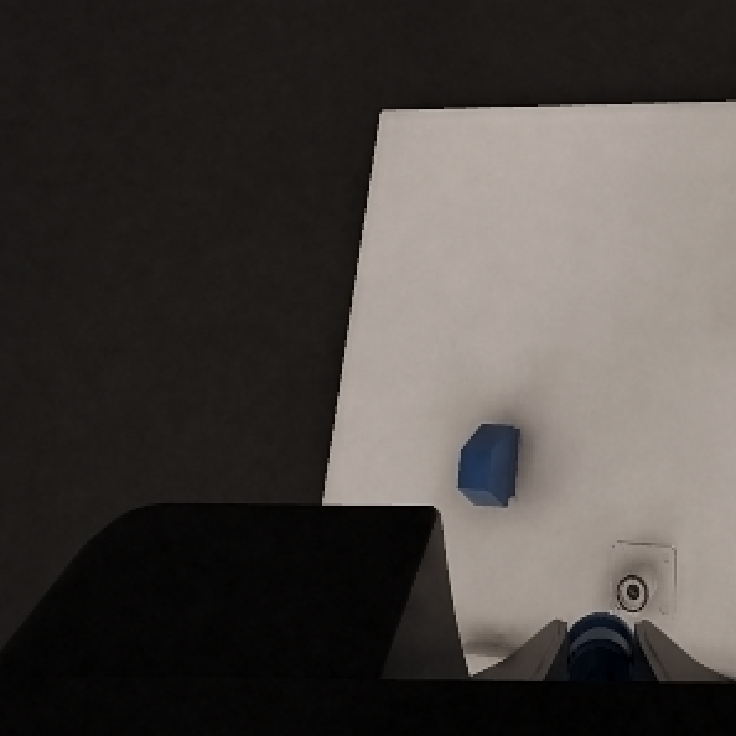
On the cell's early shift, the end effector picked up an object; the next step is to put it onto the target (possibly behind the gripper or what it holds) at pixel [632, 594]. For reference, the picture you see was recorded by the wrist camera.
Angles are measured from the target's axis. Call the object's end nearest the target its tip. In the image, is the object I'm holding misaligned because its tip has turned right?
No
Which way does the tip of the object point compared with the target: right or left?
Left
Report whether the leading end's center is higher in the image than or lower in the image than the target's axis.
higher
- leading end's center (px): (600, 656)
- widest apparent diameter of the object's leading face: 92 px
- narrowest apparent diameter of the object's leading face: 78 px
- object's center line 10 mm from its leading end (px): (600, 674)
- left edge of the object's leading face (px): (561, 656)
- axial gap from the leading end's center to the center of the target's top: 63.3 mm
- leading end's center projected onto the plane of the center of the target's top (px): (656, 579)
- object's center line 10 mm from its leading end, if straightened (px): (587, 674)
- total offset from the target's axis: 7.2 mm
